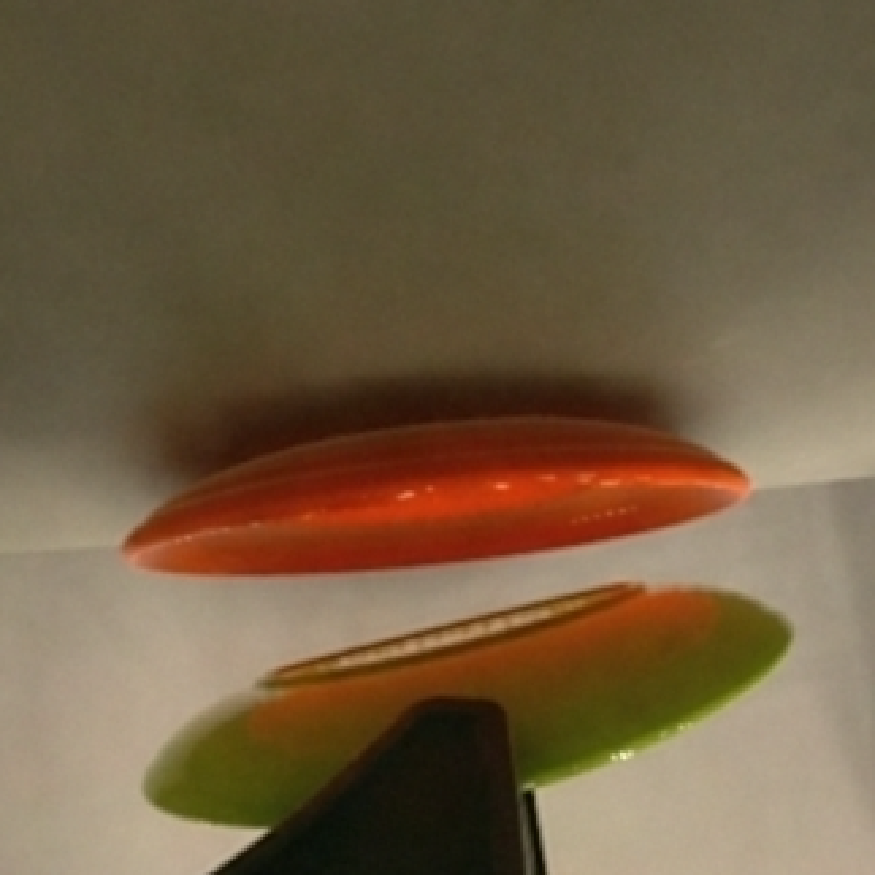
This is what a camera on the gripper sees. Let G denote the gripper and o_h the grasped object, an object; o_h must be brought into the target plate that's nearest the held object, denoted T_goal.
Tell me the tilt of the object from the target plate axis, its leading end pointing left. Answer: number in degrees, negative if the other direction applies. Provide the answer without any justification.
8
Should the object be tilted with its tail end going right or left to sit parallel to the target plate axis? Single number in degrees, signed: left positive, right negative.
8
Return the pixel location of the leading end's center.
[449, 629]
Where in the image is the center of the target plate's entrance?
[438, 547]
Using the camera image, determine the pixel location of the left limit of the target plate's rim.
[164, 572]
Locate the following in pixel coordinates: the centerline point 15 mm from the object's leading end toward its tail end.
[463, 690]
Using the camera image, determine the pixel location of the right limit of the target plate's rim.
[713, 513]
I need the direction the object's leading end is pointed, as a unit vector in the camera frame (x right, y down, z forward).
[-0.23, -0.96, 0.19]
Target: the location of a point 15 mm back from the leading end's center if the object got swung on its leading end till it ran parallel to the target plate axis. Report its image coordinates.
[455, 692]
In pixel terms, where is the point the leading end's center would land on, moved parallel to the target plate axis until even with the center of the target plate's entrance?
[440, 544]
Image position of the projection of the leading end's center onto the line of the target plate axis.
[447, 628]
